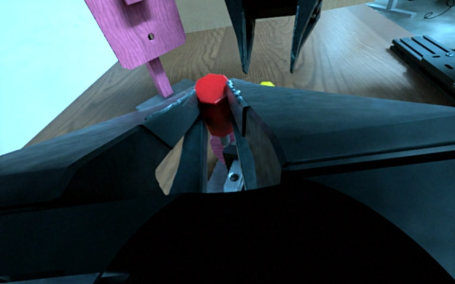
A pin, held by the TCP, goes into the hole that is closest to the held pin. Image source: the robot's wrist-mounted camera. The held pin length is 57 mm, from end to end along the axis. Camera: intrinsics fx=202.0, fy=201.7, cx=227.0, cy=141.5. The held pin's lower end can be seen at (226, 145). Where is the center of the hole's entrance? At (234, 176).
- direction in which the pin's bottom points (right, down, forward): [0.09, 0.41, 0.91]
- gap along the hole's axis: 36.1 mm
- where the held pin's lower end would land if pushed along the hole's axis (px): (234, 177)
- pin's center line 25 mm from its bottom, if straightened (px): (218, 114)

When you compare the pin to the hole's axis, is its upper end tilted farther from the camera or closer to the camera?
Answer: closer

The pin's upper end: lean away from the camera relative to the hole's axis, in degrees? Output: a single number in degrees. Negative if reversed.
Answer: -20.9

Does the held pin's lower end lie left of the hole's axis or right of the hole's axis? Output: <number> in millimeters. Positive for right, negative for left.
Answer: 0.2

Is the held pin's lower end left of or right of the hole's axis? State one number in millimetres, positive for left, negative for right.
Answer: -0.2
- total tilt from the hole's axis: 20.9°
